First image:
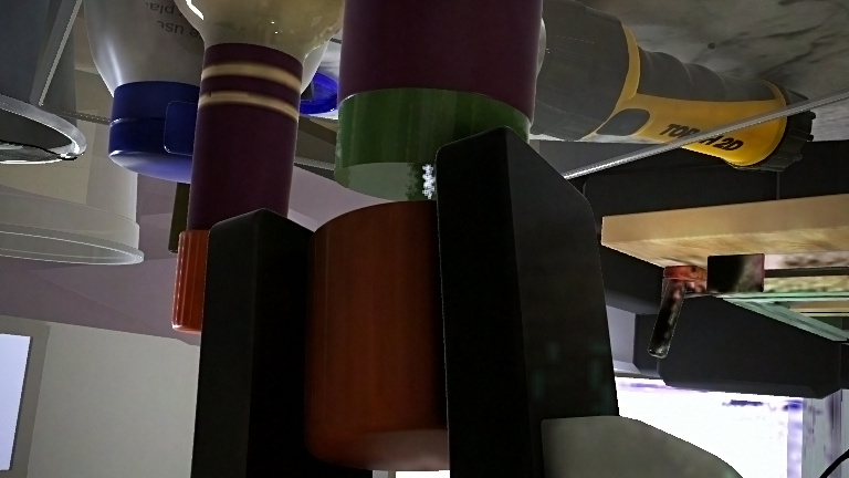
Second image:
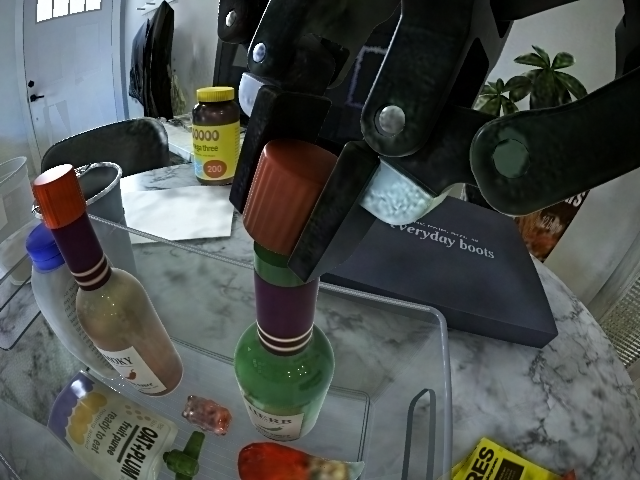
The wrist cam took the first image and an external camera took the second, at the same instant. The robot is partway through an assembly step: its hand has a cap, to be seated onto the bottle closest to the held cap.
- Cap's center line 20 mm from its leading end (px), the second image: [309, 165]
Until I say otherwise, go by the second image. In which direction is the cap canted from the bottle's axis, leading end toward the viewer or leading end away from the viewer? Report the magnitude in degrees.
Away, 3°
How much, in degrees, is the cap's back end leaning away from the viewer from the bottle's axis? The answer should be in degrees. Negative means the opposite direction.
-3
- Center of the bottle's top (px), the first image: [429, 187]
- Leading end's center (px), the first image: [419, 248]
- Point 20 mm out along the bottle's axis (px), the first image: [413, 375]
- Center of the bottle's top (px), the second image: [288, 244]
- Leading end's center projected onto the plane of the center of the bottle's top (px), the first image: [424, 189]
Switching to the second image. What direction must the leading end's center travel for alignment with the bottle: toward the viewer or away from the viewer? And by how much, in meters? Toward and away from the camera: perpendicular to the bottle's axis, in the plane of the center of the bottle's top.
0.000 m
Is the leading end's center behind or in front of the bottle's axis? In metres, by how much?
0.000 m
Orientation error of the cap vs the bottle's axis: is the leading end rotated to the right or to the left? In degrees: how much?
Left, 16°
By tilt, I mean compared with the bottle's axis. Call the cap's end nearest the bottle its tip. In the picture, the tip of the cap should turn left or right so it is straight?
right
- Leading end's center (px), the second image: [283, 225]
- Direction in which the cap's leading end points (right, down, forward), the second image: [-0.38, 0.71, 0.59]
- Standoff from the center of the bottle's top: 0.006 m
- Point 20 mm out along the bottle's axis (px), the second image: [291, 183]
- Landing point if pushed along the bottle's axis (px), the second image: [282, 243]
